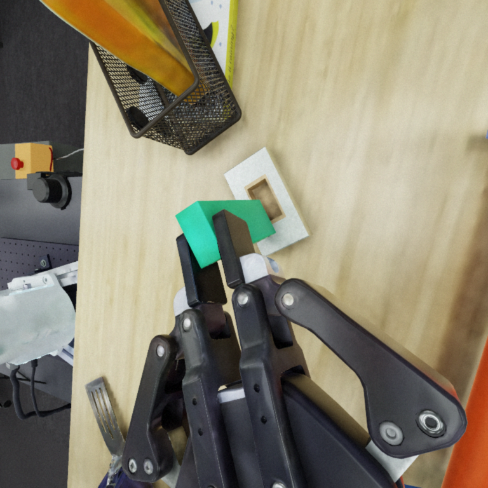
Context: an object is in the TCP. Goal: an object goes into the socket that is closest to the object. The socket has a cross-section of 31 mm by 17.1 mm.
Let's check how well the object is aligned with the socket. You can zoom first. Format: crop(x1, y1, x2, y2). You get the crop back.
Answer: crop(170, 160, 300, 290)
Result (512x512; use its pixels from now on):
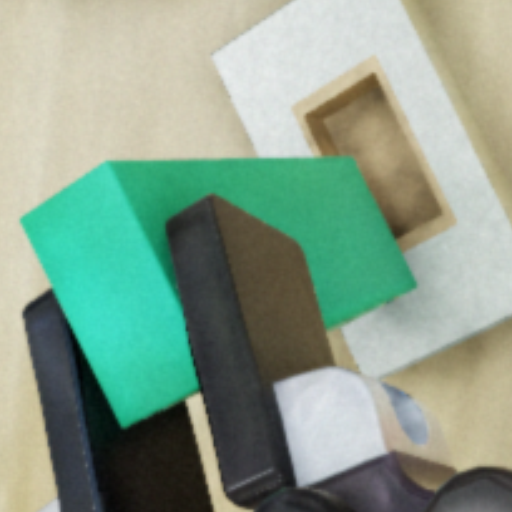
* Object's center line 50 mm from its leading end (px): (249, 262)
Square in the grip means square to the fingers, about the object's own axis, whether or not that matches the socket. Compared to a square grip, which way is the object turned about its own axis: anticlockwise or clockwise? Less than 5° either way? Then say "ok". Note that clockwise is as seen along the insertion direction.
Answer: ok
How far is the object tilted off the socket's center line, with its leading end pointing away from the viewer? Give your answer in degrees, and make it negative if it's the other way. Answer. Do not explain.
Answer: 2
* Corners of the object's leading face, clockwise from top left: (290, 191), (352, 154), (419, 287), (355, 320)
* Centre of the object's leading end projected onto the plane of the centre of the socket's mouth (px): (360, 238)
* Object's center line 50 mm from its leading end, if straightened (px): (240, 247)
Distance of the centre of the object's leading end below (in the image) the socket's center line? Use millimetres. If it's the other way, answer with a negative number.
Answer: 14.6
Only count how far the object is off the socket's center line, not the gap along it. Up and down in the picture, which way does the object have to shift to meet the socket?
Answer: Up
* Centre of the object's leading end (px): (354, 238)
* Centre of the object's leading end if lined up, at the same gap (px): (365, 163)
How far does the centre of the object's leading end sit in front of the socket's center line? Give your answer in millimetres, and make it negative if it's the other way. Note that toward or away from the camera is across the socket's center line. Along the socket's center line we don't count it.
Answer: -2.1
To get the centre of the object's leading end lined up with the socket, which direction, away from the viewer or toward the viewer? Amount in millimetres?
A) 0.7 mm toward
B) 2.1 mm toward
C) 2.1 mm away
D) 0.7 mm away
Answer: B
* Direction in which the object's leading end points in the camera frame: [0.37, -0.15, 0.92]
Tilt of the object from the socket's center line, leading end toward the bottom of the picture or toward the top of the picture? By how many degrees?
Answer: Up, 3°
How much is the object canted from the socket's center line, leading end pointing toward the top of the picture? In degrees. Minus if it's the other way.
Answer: 3
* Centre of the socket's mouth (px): (371, 163)
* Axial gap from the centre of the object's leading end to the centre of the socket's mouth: 3.6 mm
